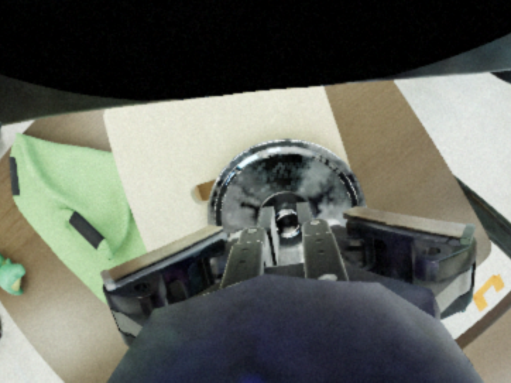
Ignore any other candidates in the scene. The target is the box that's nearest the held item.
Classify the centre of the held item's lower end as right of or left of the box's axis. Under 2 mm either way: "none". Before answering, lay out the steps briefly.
Leading end at (287, 218), box at (232, 187)
Gap along the axis ≈ 7.5 mm
Pushed straight on, it lands at (286, 215)
Its miss has a component of 54.1 px right
Scale that way ≈ 1.6 px/mm
Offset = 54.1 / 1.6 = 33.8 mm
Final answer: right
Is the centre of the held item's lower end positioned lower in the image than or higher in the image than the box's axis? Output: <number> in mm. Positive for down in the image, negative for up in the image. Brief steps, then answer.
Leading end at (287, 218), box at (232, 187)
Gap along the axis ≈ 7.5 mm
Pushed straight on, it lands at (286, 215)
Its miss has a component of 26.9 px down in the image
Scale that way ≈ 1.55 px/mm
Offset = 26.9 / 1.55 = 17.4 mm
Final answer: 17.4
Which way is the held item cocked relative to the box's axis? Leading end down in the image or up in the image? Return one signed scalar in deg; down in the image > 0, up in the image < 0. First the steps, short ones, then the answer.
Leading end at (287, 218)
10 mm back along its center line: (287, 223)
If it were straight, that would be at (287, 223)
The difference has a component of 0.3 px up in the image
At about 1.64 px/mm, that's 0.3 / 1.64 = 0.2 mm
Its rear end leans asin(0.2 / 10) = 1° that way, so its leading end points down in the image
Final answer: 1
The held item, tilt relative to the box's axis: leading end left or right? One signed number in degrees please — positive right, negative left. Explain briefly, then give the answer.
Leading end at (287, 218)
10 mm back along its center line: (287, 223)
If it were straight, that would be at (287, 223)
The difference has a component of 0.2 px left
At about 1.75 px/mm, that's 0.2 / 1.75 = 0.1 mm
Its rear end leans asin(0.1 / 10) = 1° that way, so its leading end points right
Final answer: 1
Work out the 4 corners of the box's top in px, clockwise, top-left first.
(100, 109), (307, 36), (378, 255), (175, 312)
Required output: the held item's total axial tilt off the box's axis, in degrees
1
